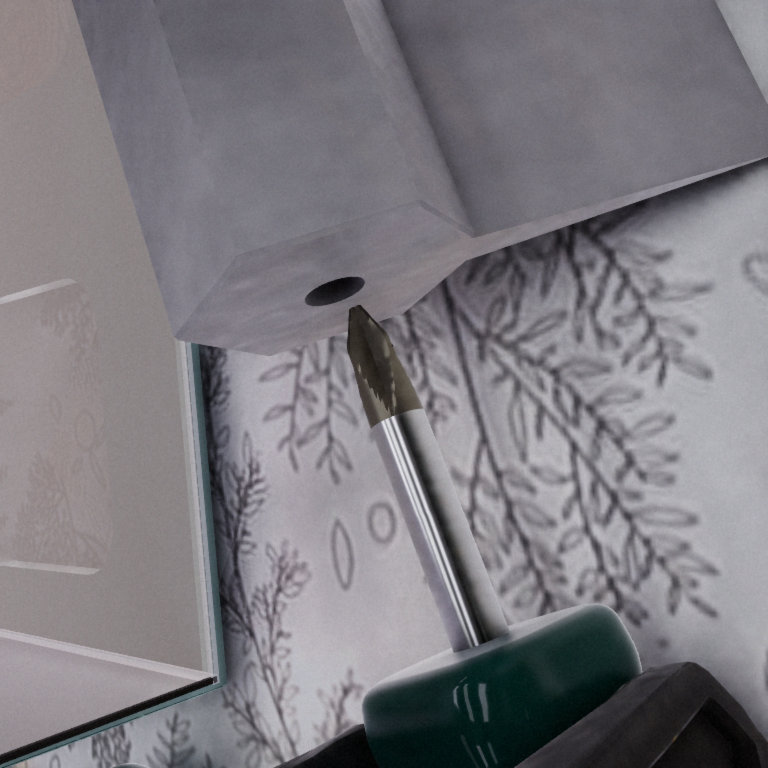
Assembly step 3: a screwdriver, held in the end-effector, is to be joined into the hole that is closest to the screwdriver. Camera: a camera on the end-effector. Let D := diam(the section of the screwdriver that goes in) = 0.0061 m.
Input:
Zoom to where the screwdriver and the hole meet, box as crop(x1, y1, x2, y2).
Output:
crop(190, 180, 590, 580)
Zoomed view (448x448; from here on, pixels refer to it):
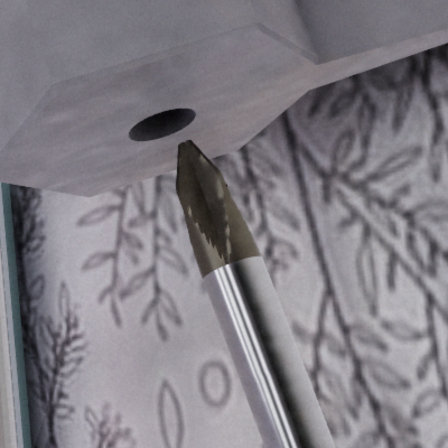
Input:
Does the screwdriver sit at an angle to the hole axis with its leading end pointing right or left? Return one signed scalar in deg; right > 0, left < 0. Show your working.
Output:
Leading end at (185, 143)
20 mm back along its center line: (257, 334)
If it were straight, that would be at (253, 335)
The difference has a component of 3.5 px right
At about 10.69 px/mm, that's 3.5 / 10.69 = 0.3 mm
Its back end leans asin(0.3 / 20) = 1° that way, so its leading end points left
Answer: -1
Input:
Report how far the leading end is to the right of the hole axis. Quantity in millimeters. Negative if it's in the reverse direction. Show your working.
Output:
Leading end at (185, 143), hole at (162, 125)
Gap along the axis ≈ 2.8 mm
Pushed straight in, it lands at (175, 117)
Its miss has a component of 15.3 px right
Scale that way ≈ 10.11 px/mm
Offset = 15.3 / 10.11 = 1.5 mm
Answer: 1.5
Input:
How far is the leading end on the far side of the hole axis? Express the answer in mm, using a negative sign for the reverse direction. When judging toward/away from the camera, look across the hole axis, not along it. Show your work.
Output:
Leading end at (185, 143), hole at (162, 125)
Gap along the axis ≈ 2.8 mm
Pushed straight in, it lands at (175, 117)
Its miss has a component of 2.6 px to the near side
Scale that way ≈ 3.48 px/mm
Offset = 2.6 / 3.48 = 0.7 mm
Answer: -0.7
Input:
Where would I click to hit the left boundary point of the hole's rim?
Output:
(128, 137)
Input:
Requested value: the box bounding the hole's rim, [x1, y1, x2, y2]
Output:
[128, 108, 196, 141]
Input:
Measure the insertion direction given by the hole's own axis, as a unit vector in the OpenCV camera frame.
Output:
[-0.33, -0.92, 0.23]
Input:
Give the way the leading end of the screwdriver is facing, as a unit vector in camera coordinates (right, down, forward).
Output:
[-0.35, -0.91, 0.22]
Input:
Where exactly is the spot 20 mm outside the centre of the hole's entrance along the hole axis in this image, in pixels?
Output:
(229, 313)
